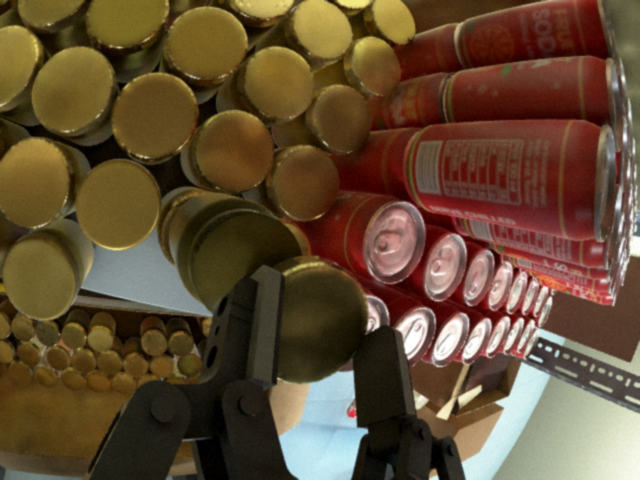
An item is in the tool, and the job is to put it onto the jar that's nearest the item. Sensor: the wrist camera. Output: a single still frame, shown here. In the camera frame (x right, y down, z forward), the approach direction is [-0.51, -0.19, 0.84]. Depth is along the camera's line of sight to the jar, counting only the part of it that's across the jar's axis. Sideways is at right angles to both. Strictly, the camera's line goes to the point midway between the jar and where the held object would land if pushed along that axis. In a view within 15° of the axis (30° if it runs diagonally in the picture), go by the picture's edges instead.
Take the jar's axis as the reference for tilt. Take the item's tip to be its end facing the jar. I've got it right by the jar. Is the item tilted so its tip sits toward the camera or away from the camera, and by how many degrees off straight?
Tip away from the camera, 6°

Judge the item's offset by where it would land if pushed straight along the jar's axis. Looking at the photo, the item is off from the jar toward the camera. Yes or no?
No
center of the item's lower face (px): (303, 318)
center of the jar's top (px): (251, 271)
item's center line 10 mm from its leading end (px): (313, 328)
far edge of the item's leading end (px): (341, 349)
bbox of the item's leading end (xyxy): [239, 255, 358, 374]
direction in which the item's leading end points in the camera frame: [-0.43, -0.13, 0.89]
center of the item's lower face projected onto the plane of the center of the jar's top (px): (295, 311)
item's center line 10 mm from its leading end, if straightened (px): (315, 329)
